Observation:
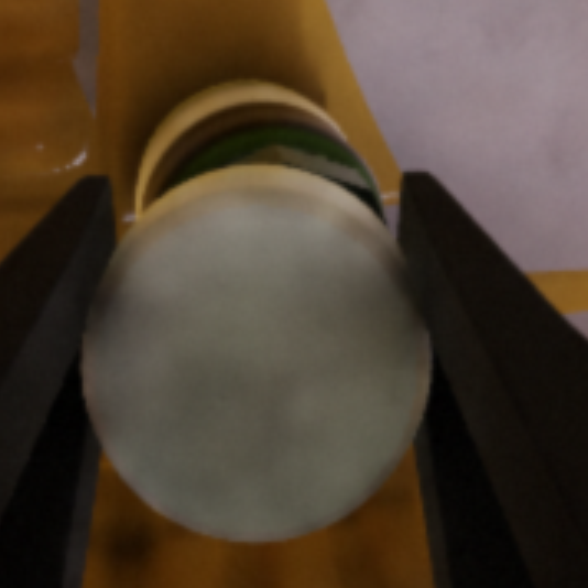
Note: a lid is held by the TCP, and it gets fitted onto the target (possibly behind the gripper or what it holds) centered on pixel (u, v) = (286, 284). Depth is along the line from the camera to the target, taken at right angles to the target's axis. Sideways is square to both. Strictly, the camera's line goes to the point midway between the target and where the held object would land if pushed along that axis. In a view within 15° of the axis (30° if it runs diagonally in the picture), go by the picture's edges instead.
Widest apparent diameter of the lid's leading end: 331 px
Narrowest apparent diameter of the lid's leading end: 322 px
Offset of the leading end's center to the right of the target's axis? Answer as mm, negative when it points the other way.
-4.4
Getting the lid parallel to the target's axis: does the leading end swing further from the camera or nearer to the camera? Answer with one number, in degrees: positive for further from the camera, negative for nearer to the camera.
-10
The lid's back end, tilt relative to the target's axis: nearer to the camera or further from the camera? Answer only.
Nearer
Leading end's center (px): [258, 328]
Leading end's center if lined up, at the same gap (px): [303, 320]
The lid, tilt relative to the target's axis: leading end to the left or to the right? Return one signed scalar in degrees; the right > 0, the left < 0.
8
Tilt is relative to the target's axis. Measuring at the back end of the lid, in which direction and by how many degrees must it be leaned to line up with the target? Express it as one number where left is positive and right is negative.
-8°
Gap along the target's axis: 7.9 mm
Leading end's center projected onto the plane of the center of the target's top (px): [244, 291]
